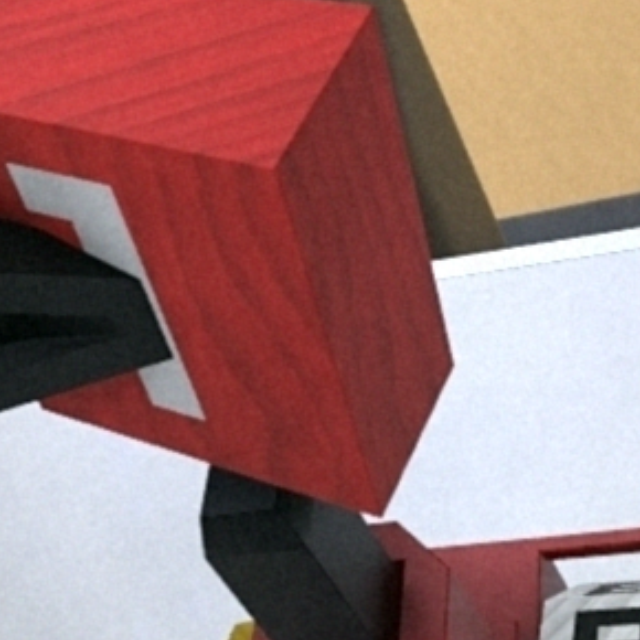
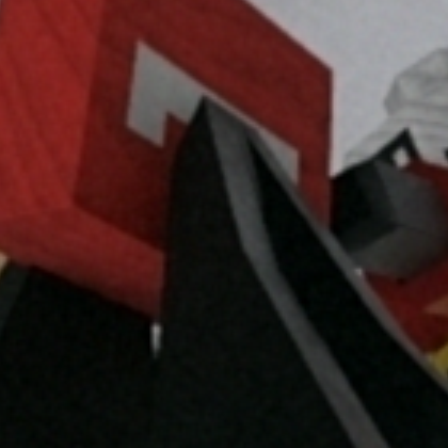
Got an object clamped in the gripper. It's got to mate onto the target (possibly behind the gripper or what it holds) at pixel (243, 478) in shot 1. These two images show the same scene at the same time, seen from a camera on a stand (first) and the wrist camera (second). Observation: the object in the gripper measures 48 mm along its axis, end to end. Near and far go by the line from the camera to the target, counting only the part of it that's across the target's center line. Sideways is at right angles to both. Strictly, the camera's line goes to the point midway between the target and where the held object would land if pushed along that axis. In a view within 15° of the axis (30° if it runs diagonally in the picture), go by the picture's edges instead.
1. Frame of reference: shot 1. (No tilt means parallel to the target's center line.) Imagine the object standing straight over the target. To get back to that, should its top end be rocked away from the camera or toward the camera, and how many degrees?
Away from the camera, 8 degrees.
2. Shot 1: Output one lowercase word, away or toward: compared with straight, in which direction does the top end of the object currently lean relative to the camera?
toward
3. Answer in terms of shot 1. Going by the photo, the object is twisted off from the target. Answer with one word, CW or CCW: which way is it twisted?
CW
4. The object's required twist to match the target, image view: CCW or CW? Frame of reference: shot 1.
CCW
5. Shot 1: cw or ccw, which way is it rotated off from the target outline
cw
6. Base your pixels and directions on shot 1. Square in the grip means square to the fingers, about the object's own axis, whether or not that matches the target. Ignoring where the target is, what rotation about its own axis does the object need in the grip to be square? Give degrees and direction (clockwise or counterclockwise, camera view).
15° counterclockwise
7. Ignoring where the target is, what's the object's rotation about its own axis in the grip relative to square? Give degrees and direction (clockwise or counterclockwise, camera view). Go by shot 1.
15° clockwise
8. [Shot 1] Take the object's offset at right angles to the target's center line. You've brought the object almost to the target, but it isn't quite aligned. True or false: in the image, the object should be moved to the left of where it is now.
True
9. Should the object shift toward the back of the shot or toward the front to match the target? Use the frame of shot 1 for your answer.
Toward the front
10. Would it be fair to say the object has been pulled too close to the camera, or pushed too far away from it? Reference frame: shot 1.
pushed
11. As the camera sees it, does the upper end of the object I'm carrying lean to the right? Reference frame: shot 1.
Yes
